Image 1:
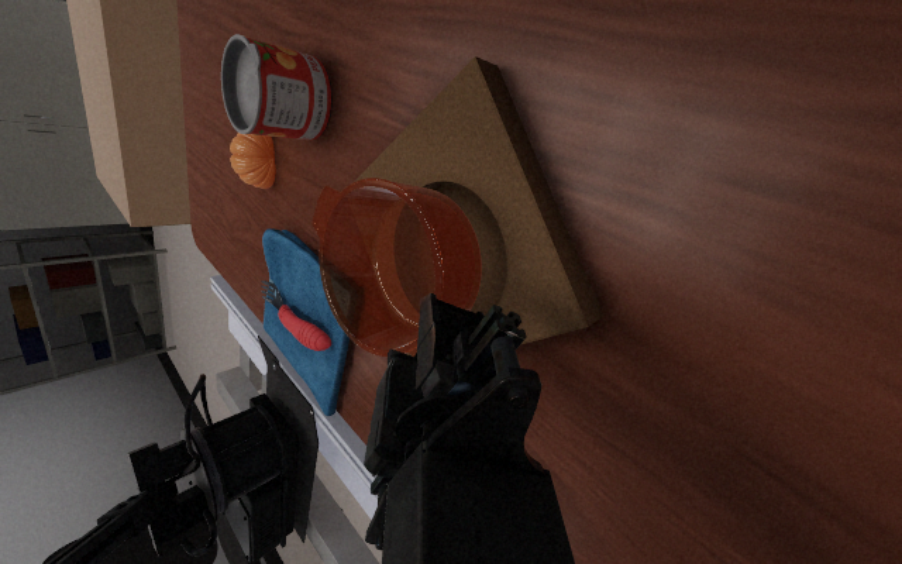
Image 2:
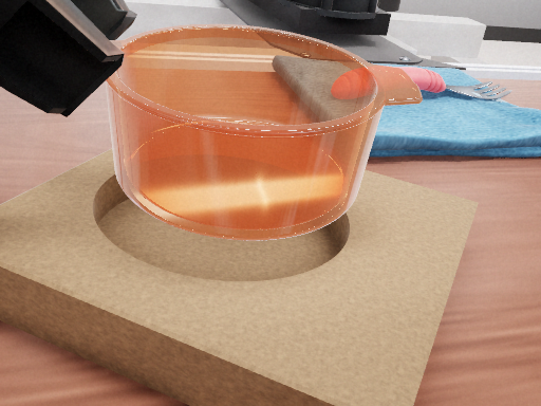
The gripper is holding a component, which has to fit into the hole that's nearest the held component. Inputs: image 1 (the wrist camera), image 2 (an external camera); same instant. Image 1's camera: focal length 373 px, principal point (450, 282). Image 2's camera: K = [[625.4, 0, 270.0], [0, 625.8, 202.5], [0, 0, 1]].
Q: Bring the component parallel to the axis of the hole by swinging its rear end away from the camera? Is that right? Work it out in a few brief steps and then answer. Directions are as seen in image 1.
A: Leading end at (422, 262)
30 mm back along its center line: (383, 268)
If it were straight, that would be at (380, 271)
The difference has a component of 2.9 px toward the camera
At about 1.21 px/mm, that's 2.9 / 1.21 = 2.4 mm
Its rear end leans asin(2.4 / 30) = 5° that way, so its leading end points away from the camera
Answer: Yes
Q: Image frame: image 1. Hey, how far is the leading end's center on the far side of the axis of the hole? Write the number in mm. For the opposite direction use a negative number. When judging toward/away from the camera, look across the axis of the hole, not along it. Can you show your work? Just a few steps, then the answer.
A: Image 1: leading end at (422, 262), hole at (443, 259)
Image 2: leading end at (238, 173), hole at (224, 207)
Let g be the gap along the axis, d the offset away from image 1's camera, and s the offset downward in image 1
s ≈ -0.5 mm
In image 1 it looks 11.7 mm out along the axis: 0.69 g + 0.73 d = 11.7
In image 2 it looks 3.5 mm across the axis (right is positive): 0.61 d - 0.79 s = 3.5
Solving: g = 11.6 mm, d = 5.1 mm
Answer: 5.1
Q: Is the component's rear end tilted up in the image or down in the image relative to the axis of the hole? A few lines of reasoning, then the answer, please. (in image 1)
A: Leading end at (422, 262)
30 mm back along its center line: (383, 268)
If it were straight, that would be at (380, 271)
The difference has a component of 1.9 px up in the image
At about 1.98 px/mm, that's 1.9 / 1.98 = 1.0 mm
Its rear end leans asin(1.0 / 30) = 2° that way, so its leading end points down in the image
Answer: Up
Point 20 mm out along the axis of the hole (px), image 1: (418, 264)
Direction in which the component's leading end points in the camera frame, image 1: [0.60, -0.14, 0.78]
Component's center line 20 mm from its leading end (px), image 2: (243, 120)
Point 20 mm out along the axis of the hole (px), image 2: (230, 154)
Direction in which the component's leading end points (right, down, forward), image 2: [-0.11, 0.84, 0.53]
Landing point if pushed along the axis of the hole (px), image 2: (235, 203)
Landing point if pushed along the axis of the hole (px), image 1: (436, 259)
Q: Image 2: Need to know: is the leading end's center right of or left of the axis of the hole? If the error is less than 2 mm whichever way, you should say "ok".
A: Right
